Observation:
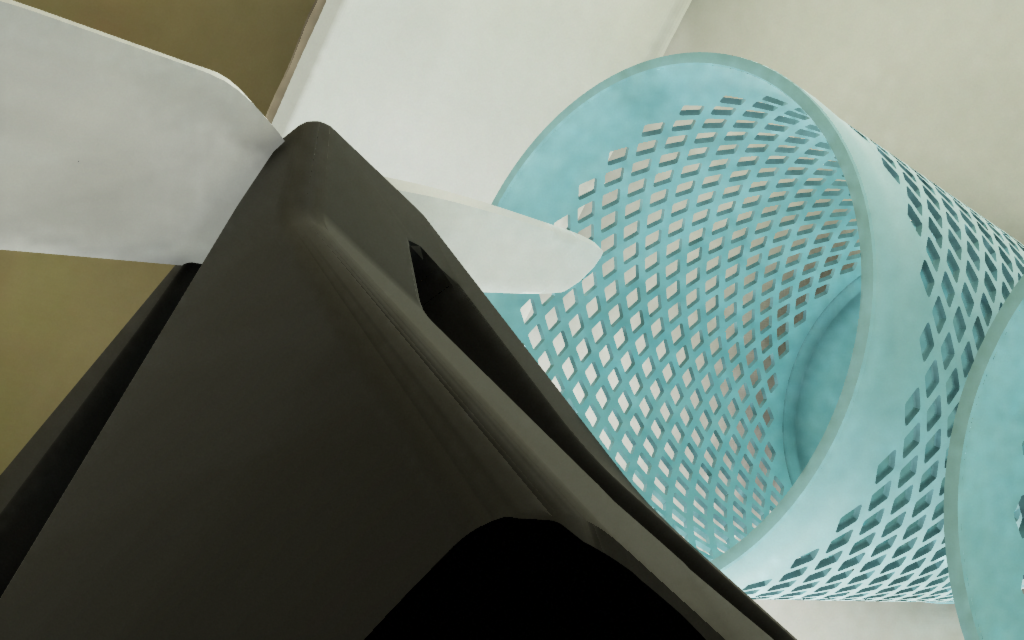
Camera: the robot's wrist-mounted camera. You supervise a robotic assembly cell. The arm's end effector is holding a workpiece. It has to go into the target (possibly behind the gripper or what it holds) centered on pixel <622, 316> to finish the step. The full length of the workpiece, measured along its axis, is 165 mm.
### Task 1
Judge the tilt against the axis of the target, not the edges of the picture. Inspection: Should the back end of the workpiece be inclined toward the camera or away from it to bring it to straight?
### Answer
The back end should be inclined 30° away from the camera.

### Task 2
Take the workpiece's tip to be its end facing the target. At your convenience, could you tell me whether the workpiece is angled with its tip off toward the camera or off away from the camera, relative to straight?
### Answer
Away

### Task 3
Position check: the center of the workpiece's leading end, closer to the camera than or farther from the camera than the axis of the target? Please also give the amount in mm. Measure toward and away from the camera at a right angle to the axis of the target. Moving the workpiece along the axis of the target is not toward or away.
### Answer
Closer, 2 mm

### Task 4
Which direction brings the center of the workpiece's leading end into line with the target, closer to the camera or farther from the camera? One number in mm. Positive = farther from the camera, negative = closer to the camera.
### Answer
2

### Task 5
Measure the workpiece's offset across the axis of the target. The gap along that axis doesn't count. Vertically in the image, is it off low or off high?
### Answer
High

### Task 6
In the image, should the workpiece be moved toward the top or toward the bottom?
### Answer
Bottom

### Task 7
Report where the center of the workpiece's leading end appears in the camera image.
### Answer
(583, 268)

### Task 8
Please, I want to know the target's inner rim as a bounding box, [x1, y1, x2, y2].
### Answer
[454, 62, 860, 586]

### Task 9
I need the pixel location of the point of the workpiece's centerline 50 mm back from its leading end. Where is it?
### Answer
(458, 243)

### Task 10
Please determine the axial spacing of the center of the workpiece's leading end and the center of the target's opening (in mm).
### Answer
13 mm

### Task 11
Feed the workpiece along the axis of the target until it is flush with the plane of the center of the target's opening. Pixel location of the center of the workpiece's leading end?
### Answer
(639, 288)
